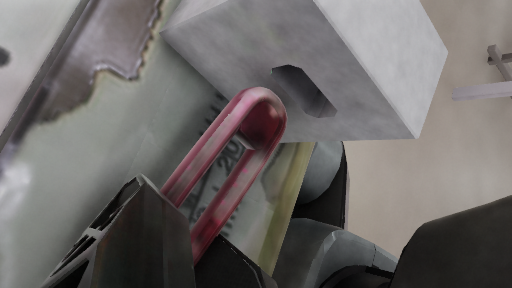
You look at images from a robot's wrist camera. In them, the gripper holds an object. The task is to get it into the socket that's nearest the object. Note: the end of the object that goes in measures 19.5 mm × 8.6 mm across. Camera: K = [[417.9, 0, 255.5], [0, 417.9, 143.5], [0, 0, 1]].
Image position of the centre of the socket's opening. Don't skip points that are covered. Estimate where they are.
(304, 93)

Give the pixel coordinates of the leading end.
(273, 97)

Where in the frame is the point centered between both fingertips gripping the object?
(173, 208)

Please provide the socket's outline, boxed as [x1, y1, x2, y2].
[271, 64, 337, 118]

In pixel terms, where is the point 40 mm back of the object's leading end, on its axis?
(192, 208)

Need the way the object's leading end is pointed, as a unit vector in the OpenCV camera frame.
[0.55, -0.77, 0.32]

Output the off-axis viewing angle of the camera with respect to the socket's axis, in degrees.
58°

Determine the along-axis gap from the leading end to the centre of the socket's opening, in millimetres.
4.0 mm

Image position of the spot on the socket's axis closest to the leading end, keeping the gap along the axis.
(298, 103)

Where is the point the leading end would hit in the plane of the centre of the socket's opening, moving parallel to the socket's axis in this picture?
(279, 87)

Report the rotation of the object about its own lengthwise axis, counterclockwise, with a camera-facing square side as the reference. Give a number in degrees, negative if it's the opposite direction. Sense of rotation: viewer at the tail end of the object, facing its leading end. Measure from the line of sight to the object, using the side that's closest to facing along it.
-30

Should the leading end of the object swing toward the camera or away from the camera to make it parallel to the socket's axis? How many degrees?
Away, 4°

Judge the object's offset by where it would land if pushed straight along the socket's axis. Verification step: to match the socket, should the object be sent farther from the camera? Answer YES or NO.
NO

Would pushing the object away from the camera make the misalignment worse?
Yes

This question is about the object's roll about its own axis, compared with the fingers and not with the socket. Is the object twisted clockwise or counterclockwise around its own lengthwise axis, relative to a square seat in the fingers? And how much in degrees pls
Clockwise, 1°
